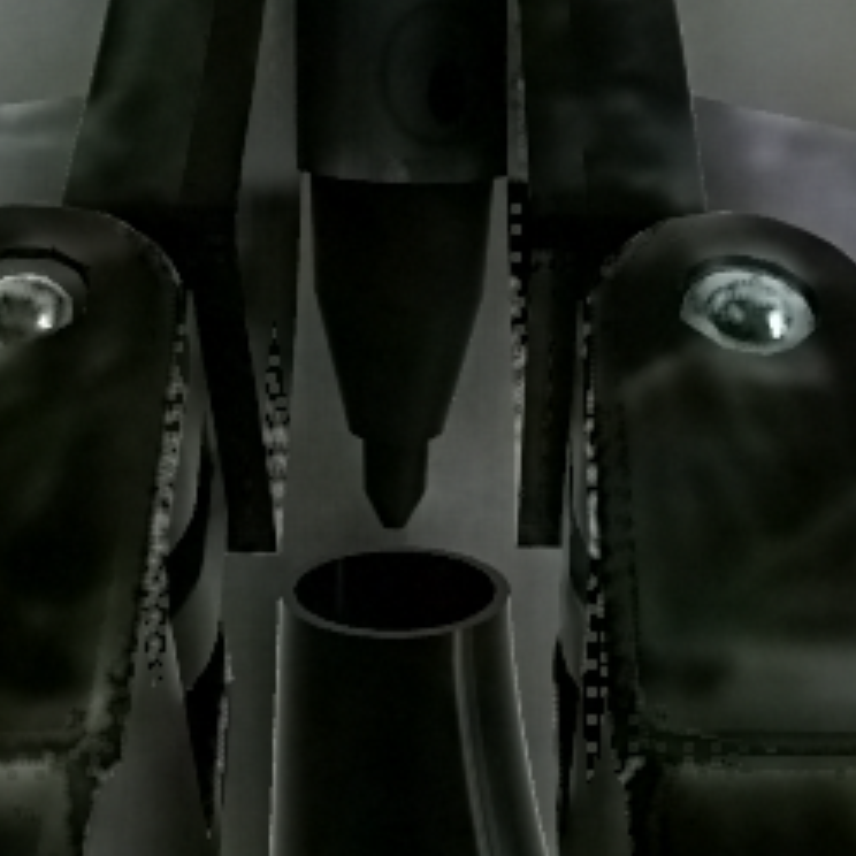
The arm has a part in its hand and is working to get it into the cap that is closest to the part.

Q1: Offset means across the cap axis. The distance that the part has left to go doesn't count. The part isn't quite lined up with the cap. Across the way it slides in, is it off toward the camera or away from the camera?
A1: toward
